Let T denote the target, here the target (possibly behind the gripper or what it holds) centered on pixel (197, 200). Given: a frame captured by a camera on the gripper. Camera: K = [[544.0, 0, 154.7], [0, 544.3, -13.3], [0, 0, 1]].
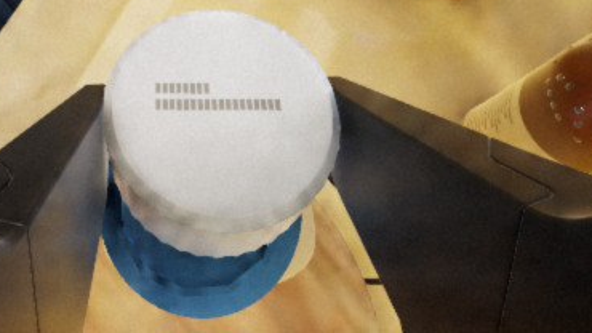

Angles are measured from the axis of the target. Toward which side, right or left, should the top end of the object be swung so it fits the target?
left
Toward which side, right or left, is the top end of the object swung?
right
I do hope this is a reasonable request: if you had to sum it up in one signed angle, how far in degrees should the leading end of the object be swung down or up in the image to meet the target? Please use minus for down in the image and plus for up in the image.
+10°
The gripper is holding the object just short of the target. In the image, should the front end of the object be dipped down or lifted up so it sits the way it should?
up
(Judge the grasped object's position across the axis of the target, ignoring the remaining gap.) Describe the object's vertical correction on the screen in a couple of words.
Move it down
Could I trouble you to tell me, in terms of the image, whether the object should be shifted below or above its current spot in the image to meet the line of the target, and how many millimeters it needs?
Below, 9 mm
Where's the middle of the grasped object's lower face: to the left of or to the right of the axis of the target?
Right
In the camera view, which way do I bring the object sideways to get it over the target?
To the left
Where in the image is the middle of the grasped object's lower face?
(210, 148)
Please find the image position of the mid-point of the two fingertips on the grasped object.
(200, 106)
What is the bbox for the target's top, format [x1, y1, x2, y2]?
[114, 115, 283, 297]
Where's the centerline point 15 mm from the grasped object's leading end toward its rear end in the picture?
(217, 119)
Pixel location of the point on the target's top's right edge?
(285, 199)
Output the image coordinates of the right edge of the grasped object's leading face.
(310, 150)
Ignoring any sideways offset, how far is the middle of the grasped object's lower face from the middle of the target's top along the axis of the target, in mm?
Can't tell exactly from nearly end-on: roughly 1 to 14 mm. A side view would settle it.
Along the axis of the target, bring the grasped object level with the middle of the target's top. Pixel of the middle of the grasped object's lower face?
(210, 152)
